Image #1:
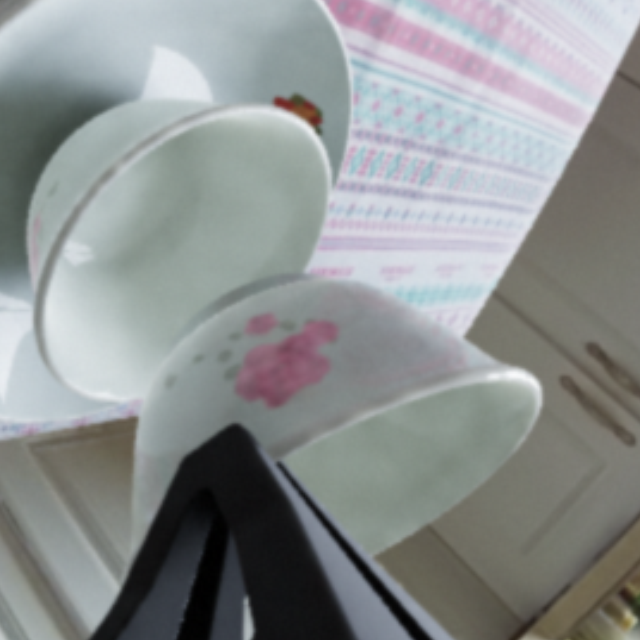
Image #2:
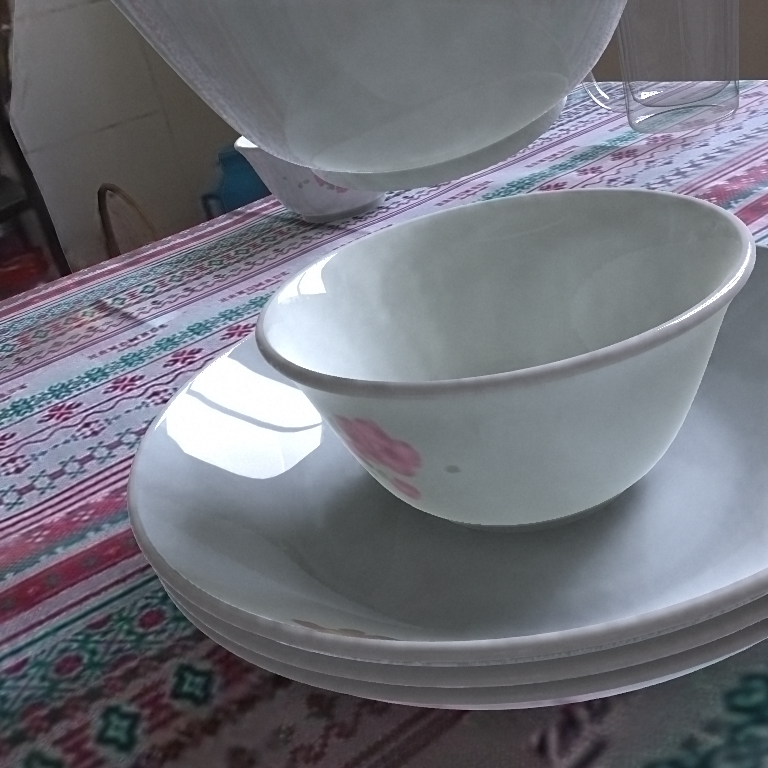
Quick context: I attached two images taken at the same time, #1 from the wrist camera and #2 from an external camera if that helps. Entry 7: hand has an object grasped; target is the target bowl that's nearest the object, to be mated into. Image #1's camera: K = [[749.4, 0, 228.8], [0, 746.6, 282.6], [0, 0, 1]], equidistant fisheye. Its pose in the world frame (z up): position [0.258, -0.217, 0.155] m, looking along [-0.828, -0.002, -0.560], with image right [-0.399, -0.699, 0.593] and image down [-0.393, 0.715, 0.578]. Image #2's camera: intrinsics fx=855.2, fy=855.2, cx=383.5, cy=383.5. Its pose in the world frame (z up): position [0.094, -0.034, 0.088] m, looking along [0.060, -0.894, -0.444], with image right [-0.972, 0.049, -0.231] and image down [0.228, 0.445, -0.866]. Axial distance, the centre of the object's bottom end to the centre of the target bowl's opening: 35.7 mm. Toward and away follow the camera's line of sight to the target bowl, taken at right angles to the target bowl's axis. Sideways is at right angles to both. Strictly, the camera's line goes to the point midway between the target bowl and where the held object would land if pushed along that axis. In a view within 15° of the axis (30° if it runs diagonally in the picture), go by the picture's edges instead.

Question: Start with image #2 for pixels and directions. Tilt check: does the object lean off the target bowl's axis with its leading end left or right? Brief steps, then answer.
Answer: Leading end at [432, 116]
20 mm back along its center line: [408, 18]
If it were straight, that would be at [410, 11]
The difference has a component of 3.3 px left
At about 5.36 px/mm, that's 3.3 / 5.36 = 0.6 mm
Its tail end leans asin(0.6 / 20) = 2° that way, so its leading end points right
Answer: Right
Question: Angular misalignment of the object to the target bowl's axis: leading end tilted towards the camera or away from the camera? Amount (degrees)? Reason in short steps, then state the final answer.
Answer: If it were straight, the object would be seen about 80° from end-on
It's seen about 65° from end-on
Its tail end leans 80 - 65 = 15° towards the camera, so its leading end points away from the camera
Answer: Away, 15°
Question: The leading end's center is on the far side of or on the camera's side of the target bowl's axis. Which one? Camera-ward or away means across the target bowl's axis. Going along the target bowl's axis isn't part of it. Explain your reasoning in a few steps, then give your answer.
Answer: Image #2: leading end at [432, 116], target bowl at [492, 268]
Image #1: leading end at [257, 342], target bowl at [199, 268]
Let g be the gap along the axis, d the offset away from image #2's camera, and s the offset to the right in image #2
s ≈ -6.2 mm
In image #2 it looks 32.1 mm out along the axis: 0.94 g + 0.35 d + 0.01 s = 32.1
In image #1 it looks 3.2 mm across the axis (down is positive): -1.0 d + 0.07 s = 3.2
Solving: g = 35.6 mm, d = -3.6 mm
Answer: Camera's side
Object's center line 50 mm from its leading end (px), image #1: [339, 502]
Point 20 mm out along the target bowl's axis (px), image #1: [239, 307]
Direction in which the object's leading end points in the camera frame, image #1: [-0.37, -0.72, 0.58]
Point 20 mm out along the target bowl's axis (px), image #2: [475, 181]
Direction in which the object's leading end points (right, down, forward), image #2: [0.26, 0.71, 0.66]
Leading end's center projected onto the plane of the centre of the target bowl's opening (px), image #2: [465, 280]
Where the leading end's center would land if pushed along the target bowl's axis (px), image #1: [182, 266]
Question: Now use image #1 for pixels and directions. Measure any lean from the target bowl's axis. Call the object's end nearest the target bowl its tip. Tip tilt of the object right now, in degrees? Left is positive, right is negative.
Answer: -15°
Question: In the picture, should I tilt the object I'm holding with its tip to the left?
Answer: Yes
